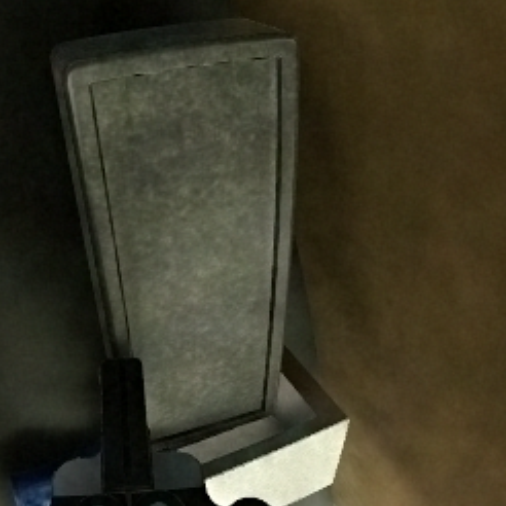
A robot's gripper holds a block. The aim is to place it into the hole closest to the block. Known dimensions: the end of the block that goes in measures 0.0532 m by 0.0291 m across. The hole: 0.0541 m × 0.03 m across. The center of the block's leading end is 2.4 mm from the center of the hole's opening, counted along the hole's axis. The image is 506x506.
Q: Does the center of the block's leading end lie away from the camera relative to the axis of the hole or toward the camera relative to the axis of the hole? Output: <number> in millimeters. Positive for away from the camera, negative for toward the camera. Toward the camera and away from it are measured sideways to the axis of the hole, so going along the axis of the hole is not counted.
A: +2

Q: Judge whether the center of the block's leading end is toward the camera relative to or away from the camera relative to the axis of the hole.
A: away

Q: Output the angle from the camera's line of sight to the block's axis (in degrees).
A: 39°

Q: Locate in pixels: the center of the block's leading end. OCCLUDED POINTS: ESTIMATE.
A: x=194, y=408

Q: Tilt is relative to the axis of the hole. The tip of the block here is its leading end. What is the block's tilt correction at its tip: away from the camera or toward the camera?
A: The tip needs 3° toward the camera.

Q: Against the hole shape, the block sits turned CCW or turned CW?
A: CW

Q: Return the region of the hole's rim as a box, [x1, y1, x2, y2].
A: [150, 367, 317, 471]

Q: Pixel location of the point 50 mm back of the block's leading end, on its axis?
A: x=188, y=302

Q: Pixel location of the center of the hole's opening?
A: x=233, y=415

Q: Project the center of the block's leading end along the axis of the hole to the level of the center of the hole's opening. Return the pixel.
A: x=194, y=412

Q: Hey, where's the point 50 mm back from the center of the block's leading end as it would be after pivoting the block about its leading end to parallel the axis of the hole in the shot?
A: x=187, y=297

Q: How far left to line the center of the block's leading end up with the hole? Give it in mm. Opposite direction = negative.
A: -14

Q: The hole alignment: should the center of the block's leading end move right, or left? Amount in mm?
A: right, 14 mm
